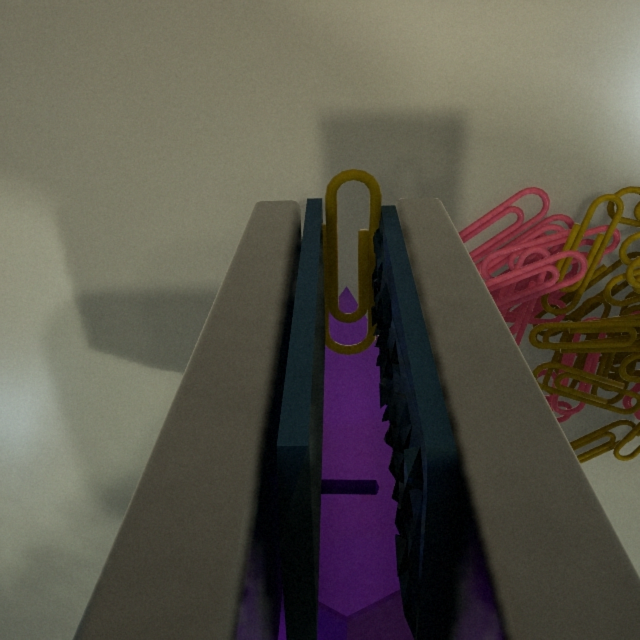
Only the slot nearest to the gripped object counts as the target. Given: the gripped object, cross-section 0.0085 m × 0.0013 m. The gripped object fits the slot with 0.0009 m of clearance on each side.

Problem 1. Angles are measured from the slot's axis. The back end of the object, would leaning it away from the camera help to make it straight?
Yes
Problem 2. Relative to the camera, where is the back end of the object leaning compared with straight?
Toward the camera
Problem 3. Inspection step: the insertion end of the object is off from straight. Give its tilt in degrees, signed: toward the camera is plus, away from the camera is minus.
-3°
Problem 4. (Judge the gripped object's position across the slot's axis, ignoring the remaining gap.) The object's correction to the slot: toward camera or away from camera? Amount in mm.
Toward camera, 6.9 mm.
